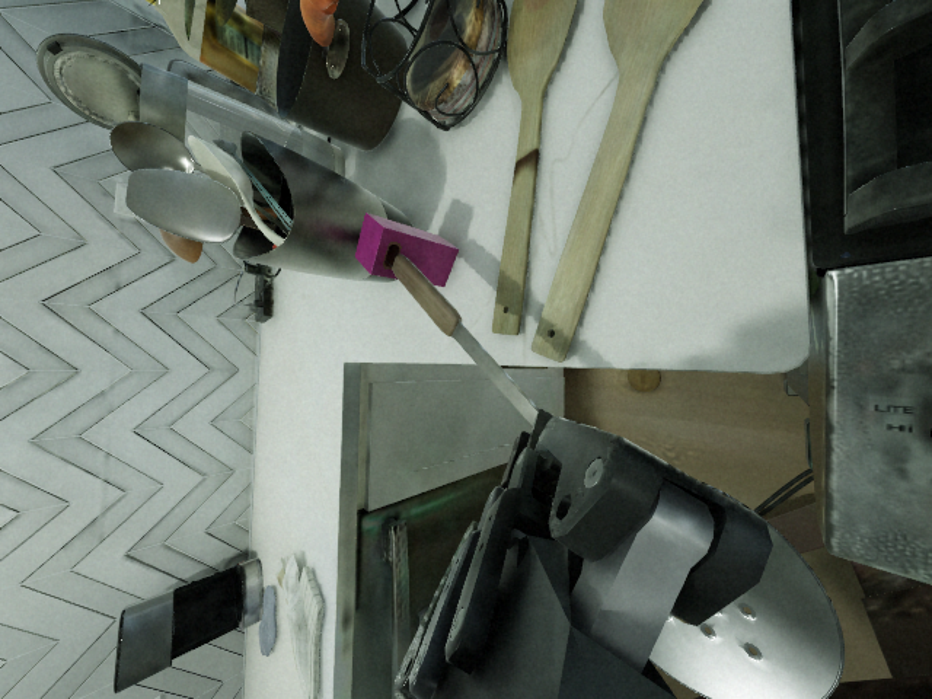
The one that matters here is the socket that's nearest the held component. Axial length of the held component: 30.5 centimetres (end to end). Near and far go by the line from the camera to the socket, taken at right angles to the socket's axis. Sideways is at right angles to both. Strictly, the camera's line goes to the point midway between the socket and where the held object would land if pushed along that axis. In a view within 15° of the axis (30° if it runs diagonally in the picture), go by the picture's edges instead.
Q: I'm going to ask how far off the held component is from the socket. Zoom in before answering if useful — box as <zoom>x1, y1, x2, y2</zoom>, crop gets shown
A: <zoom>330, 190, 480, 340</zoom>
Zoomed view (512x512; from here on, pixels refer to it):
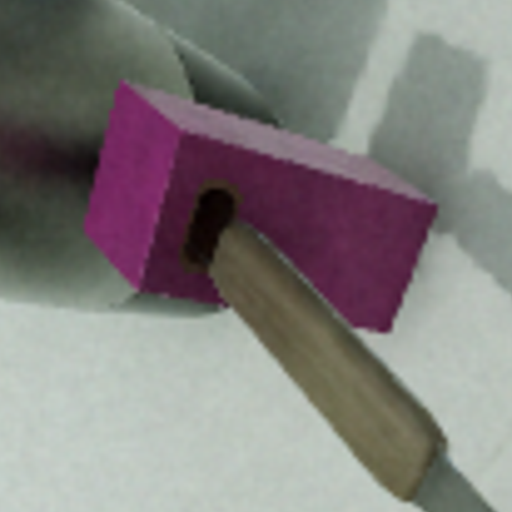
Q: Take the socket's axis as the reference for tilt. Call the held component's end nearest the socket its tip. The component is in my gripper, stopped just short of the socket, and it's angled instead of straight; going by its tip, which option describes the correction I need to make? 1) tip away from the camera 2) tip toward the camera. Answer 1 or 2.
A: 1
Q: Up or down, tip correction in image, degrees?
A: Down 3°
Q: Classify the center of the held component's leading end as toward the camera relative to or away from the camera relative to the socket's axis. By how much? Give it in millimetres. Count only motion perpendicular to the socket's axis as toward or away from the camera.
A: away, 4.7 mm
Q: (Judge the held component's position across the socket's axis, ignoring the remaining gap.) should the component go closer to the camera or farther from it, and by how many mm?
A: closer to the camera, 4.7 mm
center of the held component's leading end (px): [226, 247]
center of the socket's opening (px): [210, 228]
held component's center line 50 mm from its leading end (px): [321, 352]
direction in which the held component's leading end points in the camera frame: [-0.56, -0.64, 0.53]
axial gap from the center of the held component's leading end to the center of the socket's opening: 3.8 mm
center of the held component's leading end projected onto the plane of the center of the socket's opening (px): [220, 241]
